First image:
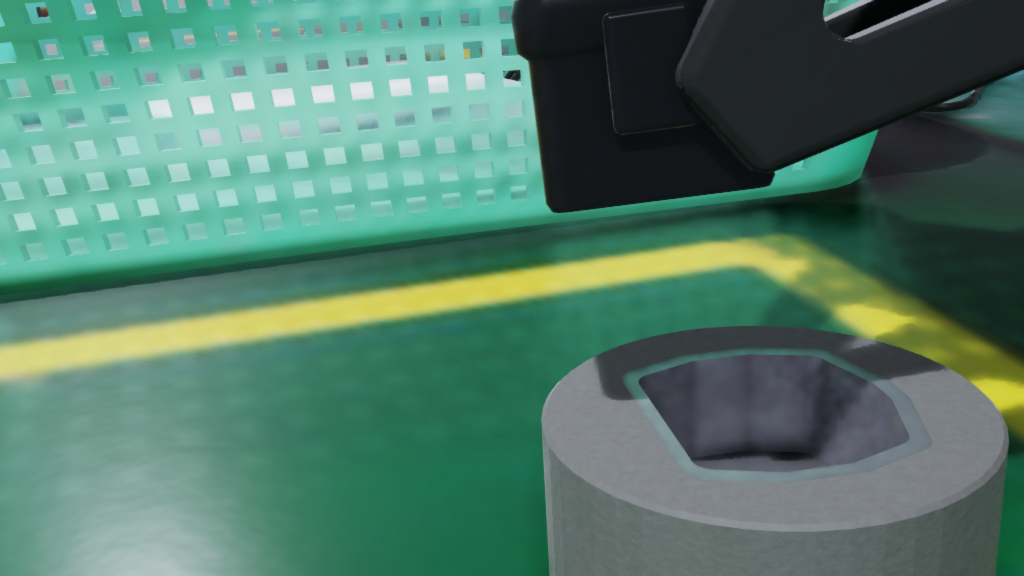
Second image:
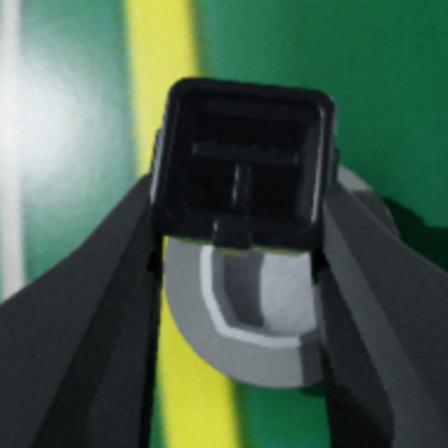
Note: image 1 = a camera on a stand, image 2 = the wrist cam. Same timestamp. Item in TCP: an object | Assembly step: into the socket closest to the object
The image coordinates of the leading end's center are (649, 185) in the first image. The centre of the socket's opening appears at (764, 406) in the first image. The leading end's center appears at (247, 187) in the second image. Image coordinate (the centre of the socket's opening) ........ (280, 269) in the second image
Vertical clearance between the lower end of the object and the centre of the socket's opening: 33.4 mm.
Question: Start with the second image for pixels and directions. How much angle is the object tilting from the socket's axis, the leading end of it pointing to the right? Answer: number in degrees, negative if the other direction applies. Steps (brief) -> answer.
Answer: Leading end at (247, 187)
20 mm back along its center line: (244, 164)
If it were straight, that would be at (228, 170)
The difference has a component of 15.3 px to the right
At about 5.7 px/mm, that's 15.3 / 5.7 = 2.7 mm
Its tail end leans asin(2.7 / 20) = 8° that way, so its leading end points to the left
Answer: -8
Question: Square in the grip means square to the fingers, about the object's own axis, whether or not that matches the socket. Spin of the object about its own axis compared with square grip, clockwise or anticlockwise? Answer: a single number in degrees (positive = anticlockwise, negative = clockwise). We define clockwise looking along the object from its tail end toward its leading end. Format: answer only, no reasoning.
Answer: -9
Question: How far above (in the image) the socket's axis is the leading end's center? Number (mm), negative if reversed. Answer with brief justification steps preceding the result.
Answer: Leading end at (247, 187), socket at (280, 269)
Gap along the axis ≈ 33.4 mm
Pushed straight in, it lands at (268, 206)
Its miss has a component of 64.1 px toward the top of the picture
Scale that way ≈ 3.9 px/mm
Offset = 64.1 / 3.9 = 16.4 mm
Answer: 16.4
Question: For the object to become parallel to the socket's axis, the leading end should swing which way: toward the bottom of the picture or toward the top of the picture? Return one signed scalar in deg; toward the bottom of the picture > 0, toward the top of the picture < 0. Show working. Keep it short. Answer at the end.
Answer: Leading end at (247, 187)
20 mm back along its center line: (244, 164)
If it were straight, that would be at (228, 170)
The difference has a component of 6.2 px toward the top of the picture
At about 5.66 px/mm, that's 6.2 / 5.66 = 1.1 mm
Its tail end leans asin(1.1 / 20) = 3° that way, so its leading end points toward the bottom of the picture
Answer: -3
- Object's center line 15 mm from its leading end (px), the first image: (637, 62)
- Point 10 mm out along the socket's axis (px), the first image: (766, 339)
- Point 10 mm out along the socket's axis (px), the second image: (276, 269)
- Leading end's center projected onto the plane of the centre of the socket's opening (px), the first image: (653, 429)
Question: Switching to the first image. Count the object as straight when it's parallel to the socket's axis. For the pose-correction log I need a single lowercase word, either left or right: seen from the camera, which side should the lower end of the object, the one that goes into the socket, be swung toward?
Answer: left
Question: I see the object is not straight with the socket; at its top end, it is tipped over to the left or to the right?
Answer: It is tipped to the left.
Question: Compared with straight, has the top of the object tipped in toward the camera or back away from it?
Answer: It has tipped 6 degrees back away from the camera.
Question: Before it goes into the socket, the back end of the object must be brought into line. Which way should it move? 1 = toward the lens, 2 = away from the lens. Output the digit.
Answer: 1
